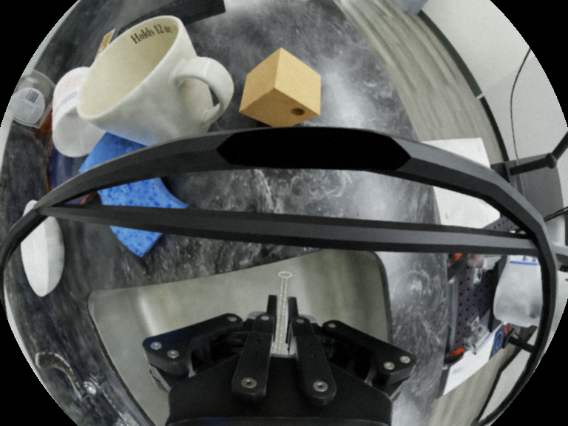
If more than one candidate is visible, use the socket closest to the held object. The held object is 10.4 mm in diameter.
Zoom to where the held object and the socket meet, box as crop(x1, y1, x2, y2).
crop(140, 50, 440, 350)
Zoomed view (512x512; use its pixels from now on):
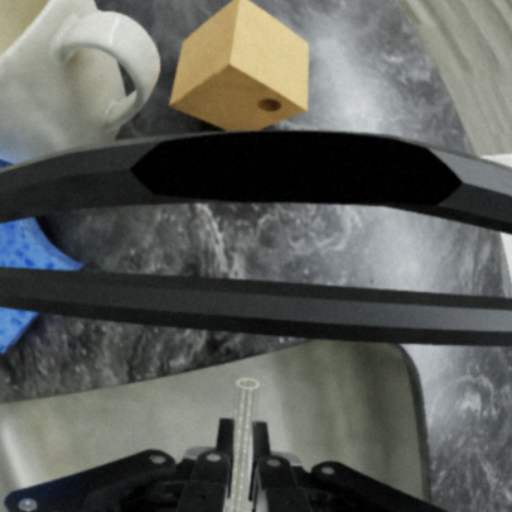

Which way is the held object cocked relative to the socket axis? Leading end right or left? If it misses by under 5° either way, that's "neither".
neither

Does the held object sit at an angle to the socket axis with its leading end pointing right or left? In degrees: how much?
0°

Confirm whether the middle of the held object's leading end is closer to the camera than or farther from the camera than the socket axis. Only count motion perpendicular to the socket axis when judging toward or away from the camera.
Farther

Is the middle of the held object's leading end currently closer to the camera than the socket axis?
No

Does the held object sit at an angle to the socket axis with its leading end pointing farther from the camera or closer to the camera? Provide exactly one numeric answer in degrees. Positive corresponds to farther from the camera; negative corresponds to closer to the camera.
-14
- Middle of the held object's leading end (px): (247, 383)
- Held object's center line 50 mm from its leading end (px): (239, 469)
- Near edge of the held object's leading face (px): (247, 388)
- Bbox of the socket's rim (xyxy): [257, 98, 281, 111]
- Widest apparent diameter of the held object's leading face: 24 px
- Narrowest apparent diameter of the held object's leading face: 11 px
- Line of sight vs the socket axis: 58°
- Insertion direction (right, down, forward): [0.08, -0.99, 0.06]
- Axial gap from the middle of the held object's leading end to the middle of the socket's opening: 124.8 mm
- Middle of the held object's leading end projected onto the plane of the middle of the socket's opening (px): (269, 110)
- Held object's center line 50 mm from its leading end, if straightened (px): (238, 484)
